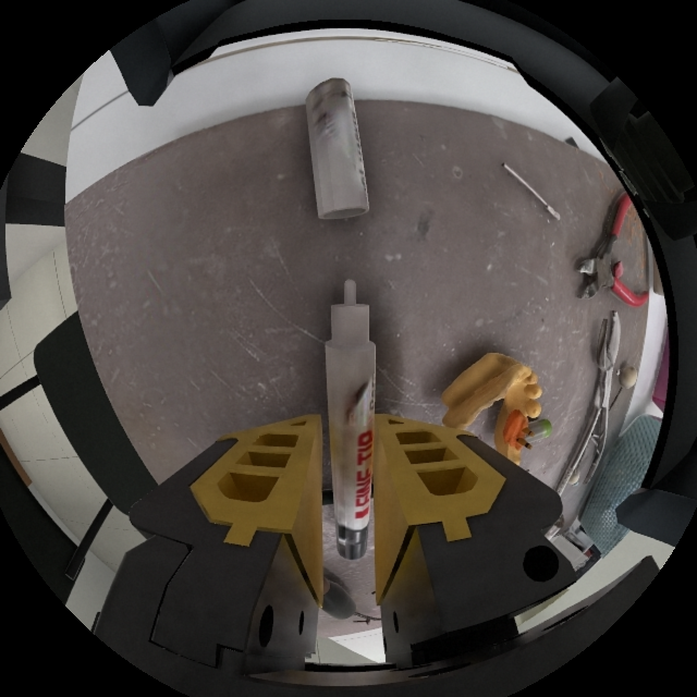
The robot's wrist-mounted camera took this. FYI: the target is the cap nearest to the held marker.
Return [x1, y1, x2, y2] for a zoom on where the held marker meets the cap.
[230, 150, 490, 410]
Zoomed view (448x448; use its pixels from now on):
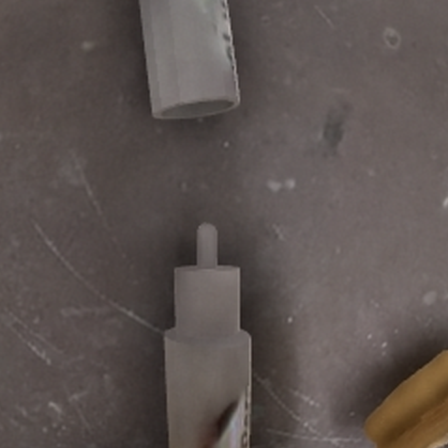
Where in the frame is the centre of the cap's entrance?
[196, 109]
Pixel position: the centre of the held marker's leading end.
[206, 222]
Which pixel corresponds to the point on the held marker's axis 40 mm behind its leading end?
[208, 444]
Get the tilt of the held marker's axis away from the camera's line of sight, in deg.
89°
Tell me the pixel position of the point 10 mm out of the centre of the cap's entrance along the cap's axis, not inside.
[202, 165]
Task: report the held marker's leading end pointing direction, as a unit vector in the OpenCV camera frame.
[-0.01, -0.97, -0.25]
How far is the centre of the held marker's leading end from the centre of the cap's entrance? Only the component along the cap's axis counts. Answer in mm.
20 mm
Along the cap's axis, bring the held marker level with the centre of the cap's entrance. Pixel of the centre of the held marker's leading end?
[193, 106]
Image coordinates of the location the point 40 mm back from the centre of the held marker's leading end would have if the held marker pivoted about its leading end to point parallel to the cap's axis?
[228, 436]
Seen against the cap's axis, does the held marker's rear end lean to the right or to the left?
Left
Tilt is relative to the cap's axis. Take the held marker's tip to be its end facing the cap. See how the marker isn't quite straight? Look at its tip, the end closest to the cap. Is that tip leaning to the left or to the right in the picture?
Right
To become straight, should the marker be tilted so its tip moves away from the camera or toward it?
It should be tilted so its tip moves toward the camera.
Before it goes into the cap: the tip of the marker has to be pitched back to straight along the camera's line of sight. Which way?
Toward the lens
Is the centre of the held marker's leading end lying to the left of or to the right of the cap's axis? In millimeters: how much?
0 mm
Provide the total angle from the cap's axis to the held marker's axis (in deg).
7°
